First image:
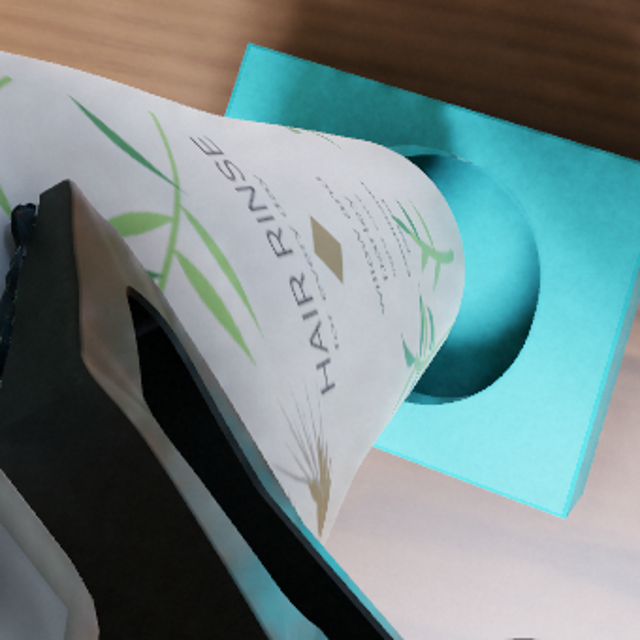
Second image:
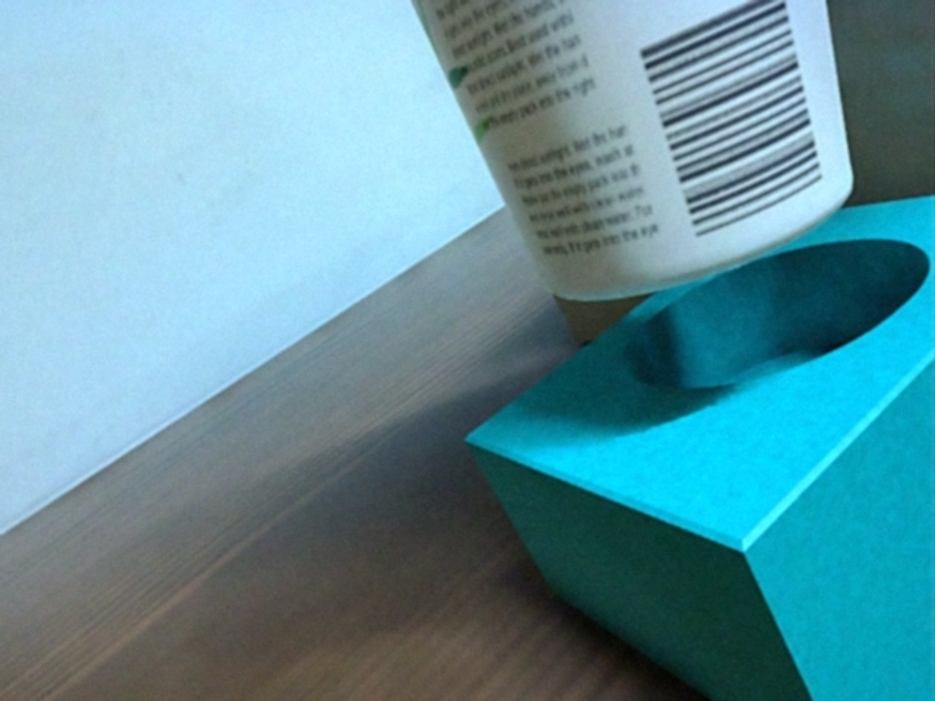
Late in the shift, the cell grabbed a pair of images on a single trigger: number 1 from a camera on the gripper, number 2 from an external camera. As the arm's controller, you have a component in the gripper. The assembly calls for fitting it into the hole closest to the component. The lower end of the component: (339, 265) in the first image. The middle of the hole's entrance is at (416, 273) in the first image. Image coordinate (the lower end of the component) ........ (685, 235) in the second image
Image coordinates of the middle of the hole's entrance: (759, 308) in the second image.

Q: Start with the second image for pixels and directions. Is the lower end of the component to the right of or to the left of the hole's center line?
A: left
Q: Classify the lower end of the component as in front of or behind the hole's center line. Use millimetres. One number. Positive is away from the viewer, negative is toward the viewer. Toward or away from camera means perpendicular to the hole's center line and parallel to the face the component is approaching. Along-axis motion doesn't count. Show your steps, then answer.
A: Leading end at (685, 235), hole at (759, 308)
Gap along the axis ≈ 20.6 mm
Pushed straight in, it lands at (731, 342)
Its miss has a component of 21.8 px toward the viewer
Scale that way ≈ 2.34 px/mm
Offset = 21.8 / 2.34 = 9.3 mm
Final answer: -9.3
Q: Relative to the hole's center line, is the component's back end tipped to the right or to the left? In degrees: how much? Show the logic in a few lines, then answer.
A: Leading end at (685, 235)
30 mm back along its center line: (627, 50)
If it were straight, that would be at (609, 58)
The difference has a component of 19.6 px to the right
At about 7.18 px/mm, that's 19.6 / 7.18 = 2.7 mm
Its back end leans asin(2.7 / 30) = 5° that way, so its leading end points to the left
Final answer: right, 5 degrees
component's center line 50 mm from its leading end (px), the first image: (283, 285)
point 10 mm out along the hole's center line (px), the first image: (407, 272)
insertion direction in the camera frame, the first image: [0.26, 0.19, 0.95]
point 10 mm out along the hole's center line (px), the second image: (739, 260)
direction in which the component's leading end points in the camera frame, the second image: [0.39, 0.87, 0.31]
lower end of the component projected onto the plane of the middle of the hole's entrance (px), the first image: (362, 267)
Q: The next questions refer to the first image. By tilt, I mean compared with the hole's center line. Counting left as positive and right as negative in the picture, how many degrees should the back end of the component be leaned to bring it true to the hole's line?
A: 3°
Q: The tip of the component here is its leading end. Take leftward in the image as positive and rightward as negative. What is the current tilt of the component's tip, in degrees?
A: 3°
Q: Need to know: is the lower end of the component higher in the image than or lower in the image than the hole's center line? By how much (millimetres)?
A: higher, 1.2 mm
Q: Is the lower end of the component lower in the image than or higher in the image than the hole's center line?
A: higher
